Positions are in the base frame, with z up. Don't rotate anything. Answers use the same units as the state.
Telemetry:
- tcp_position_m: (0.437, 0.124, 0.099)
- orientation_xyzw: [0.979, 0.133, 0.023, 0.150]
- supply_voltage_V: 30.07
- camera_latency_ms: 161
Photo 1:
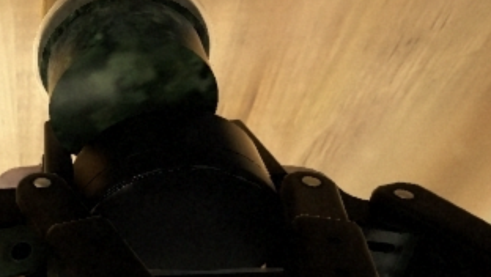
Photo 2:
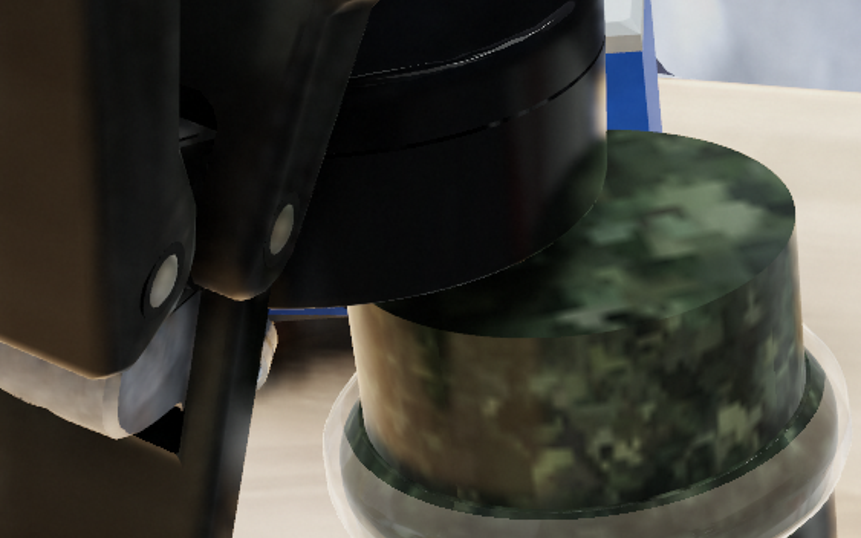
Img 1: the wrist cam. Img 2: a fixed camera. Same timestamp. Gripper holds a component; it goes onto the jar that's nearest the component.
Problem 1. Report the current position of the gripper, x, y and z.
(0.437, 0.124, 0.099)
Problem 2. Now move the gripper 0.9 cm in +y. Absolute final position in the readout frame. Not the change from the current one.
(0.437, 0.133, 0.099)
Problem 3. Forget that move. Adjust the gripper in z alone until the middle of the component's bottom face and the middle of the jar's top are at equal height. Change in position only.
(0.000, 0.000, -0.008)
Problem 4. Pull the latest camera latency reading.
161 ms
